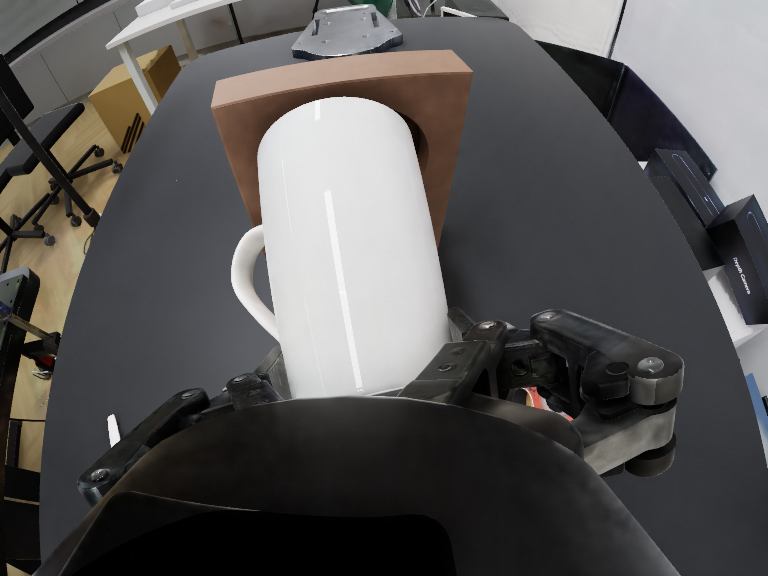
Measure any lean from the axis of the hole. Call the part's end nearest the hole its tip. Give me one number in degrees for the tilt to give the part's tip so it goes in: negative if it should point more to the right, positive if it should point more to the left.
+5°
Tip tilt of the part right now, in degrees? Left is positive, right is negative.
-5°
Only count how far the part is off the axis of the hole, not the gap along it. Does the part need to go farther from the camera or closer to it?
Farther from the camera, by 22.2 mm.
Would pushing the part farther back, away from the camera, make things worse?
No
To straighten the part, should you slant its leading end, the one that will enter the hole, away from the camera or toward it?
away
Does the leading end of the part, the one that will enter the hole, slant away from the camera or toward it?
toward
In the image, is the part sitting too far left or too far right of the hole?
Left
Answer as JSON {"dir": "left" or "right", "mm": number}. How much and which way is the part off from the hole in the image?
{"dir": "left", "mm": 11.8}
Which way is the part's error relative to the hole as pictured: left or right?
Left
